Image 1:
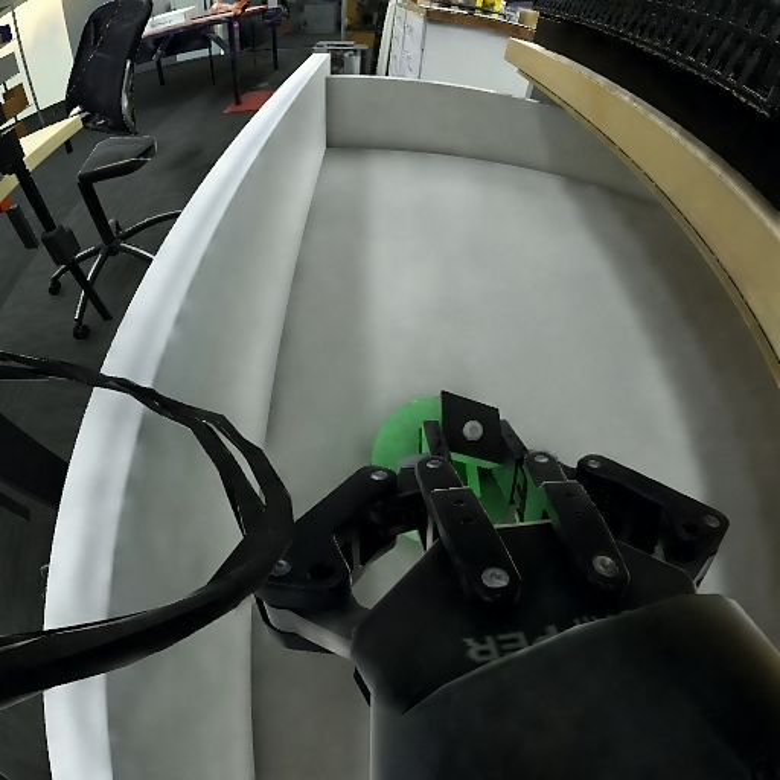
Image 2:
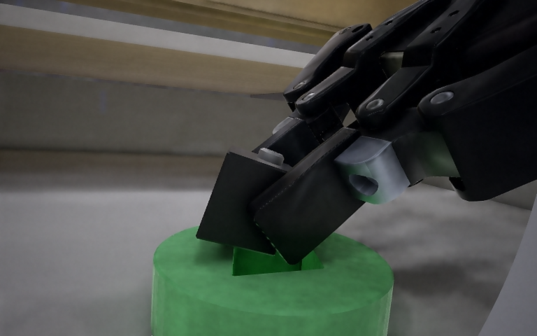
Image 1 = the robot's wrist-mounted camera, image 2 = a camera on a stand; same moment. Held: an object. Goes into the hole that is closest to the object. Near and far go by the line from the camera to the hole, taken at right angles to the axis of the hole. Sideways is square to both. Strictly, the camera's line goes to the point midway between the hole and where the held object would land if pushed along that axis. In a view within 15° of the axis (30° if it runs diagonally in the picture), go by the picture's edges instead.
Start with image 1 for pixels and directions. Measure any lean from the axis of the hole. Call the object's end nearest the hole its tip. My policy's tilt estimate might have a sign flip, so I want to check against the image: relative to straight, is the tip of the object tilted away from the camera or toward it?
The tip is tilted away from the camera.
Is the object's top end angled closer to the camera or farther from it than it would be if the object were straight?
It's angled closer to the camera.
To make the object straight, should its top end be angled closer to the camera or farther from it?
It should be angled farther from the camera.
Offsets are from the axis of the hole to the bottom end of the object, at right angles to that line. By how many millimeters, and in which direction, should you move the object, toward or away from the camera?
12.5 mm toward the camera
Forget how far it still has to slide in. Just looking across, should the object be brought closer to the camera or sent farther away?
closer
